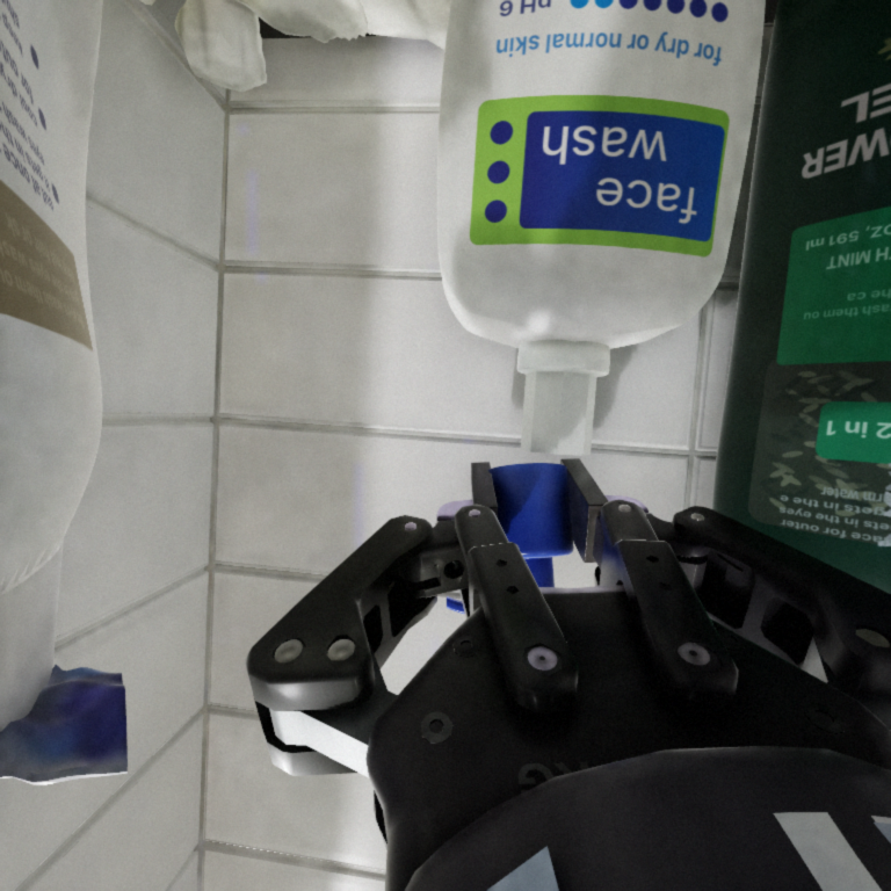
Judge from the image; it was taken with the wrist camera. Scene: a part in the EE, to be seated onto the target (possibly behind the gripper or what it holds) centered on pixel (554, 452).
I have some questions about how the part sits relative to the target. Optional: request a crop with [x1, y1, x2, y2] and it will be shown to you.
[400, 380, 600, 580]
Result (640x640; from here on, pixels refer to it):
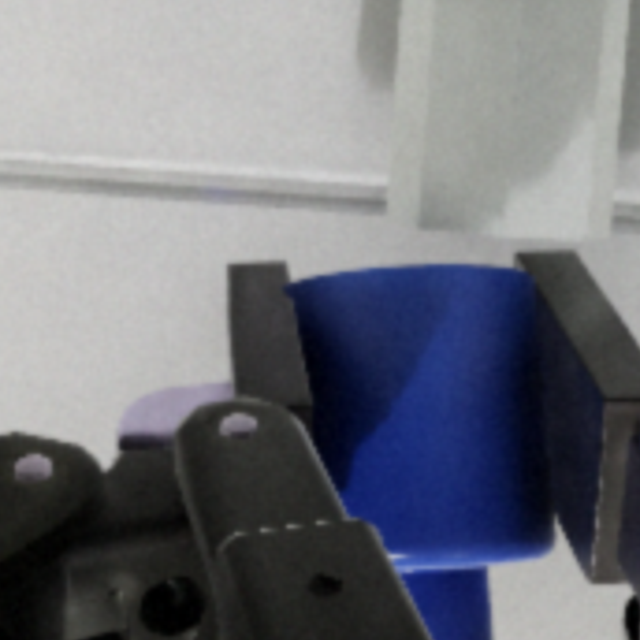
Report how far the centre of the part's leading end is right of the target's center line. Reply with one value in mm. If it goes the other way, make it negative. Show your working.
Leading end at (402, 285), target at (496, 229)
Gap along the axis ≈ 7.3 mm
Pushed straight on, it lands at (407, 223)
Its miss has a component of 88.8 px left
Scale that way ≈ 8.84 px/mm
Offset = 88.8 / 8.84 = 10.0 mm
Answer: -10.0
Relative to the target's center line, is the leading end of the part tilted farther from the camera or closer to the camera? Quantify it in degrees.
farther, 14°
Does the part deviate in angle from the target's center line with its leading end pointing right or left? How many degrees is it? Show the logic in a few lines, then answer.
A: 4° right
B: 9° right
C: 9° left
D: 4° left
Leading end at (402, 285)
30 mm back along its center line: (421, 549)
If it were straight, that would be at (383, 538)
The difference has a component of 40.0 px right
At about 8.87 px/mm, that's 40.0 / 8.87 = 4.5 mm
Its tail end leans asin(4.5 / 30) = 9° that way, so its leading end points left
Answer: C
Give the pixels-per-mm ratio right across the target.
8.9
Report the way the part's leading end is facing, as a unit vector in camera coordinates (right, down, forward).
[-0.03, -0.98, 0.21]
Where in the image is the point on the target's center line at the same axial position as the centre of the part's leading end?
(491, 292)
